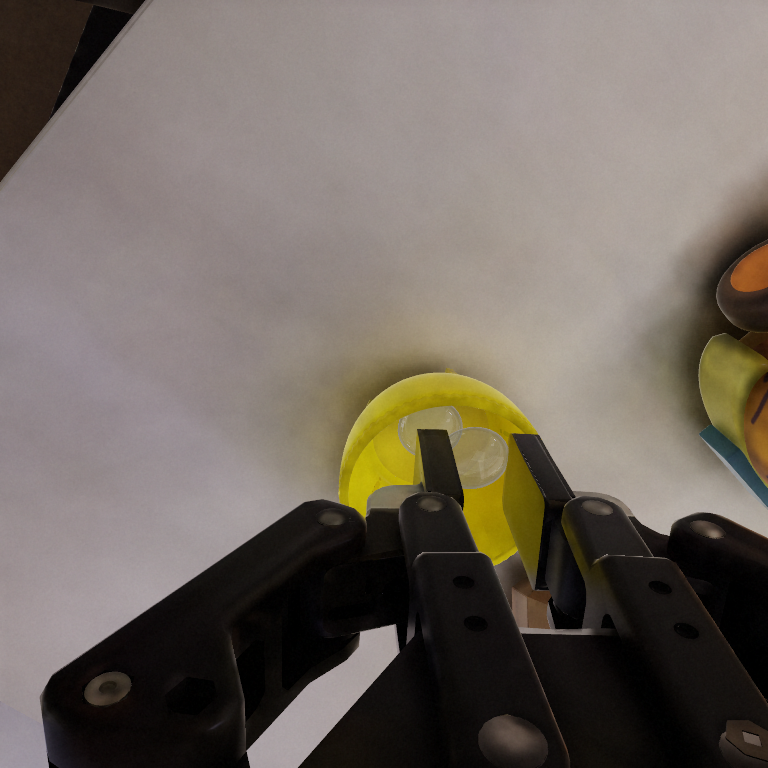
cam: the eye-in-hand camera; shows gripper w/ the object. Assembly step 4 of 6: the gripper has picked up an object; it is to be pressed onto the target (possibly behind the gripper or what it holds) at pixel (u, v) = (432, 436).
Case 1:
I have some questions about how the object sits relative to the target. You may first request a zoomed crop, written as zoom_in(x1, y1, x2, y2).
zoom_in(360, 290, 600, 530)
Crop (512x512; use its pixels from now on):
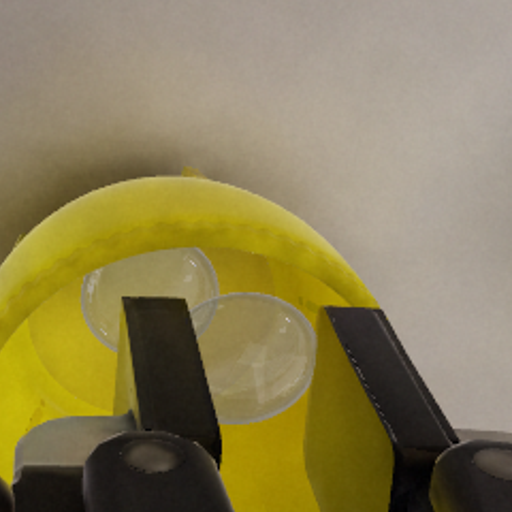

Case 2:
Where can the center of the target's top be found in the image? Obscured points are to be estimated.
(154, 312)

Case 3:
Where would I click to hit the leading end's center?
(236, 343)

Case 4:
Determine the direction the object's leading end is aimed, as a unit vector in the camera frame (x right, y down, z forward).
[-0.01, -0.64, 0.77]

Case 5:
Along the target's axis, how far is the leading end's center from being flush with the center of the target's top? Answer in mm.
26.4 mm

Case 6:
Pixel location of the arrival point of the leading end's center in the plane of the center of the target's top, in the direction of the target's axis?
(201, 247)

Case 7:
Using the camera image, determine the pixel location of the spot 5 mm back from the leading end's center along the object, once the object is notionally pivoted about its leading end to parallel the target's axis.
(244, 365)

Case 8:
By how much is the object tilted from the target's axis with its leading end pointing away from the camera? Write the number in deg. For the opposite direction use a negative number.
-14

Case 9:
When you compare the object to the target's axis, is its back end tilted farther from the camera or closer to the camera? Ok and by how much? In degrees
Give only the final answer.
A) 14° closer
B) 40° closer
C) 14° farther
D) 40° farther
C

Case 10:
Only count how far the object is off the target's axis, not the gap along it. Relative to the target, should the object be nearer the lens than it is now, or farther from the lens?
Farther
